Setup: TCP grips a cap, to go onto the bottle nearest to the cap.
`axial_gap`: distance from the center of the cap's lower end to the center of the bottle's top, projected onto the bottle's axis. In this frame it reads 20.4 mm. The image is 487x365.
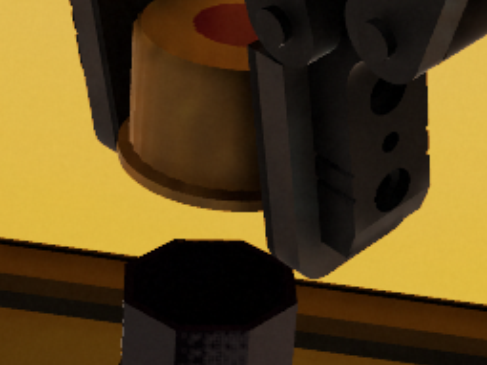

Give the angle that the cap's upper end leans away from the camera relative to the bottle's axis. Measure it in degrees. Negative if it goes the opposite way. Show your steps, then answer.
If it were straight, the cap would be seen about 61° from end-on
It's seen about 61° from end-on
Its upper end leans 61 - 61 = 0°
Answer: 0

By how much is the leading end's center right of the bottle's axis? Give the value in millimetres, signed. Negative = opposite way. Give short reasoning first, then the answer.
Leading end at (236, 152), bottle at (211, 282)
Gap along the axis ≈ 20.4 mm
Pushed straight on, it lands at (228, 273)
Its miss has a component of 17.0 px right
Scale that way ≈ 6.97 px/mm
Offset = 17.0 / 6.97 = 2.4 mm
Answer: 2.4

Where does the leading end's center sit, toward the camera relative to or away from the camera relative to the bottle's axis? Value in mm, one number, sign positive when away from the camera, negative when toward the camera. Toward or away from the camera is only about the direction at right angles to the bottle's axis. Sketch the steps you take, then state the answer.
Leading end at (236, 152), bottle at (211, 282)
Gap along the axis ≈ 20.4 mm
Pushed straight on, it lands at (228, 273)
Its miss has a component of 9.7 px away from the camera
Scale that way ≈ 3.78 px/mm
Offset = 9.7 / 3.78 = 2.6 mm
Answer: 2.6
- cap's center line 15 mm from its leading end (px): (243, 57)
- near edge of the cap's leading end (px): (233, 212)
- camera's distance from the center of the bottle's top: 27.3 cm
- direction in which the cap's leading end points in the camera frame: [-0.13, 0.89, 0.43]
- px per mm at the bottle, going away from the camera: 3.8
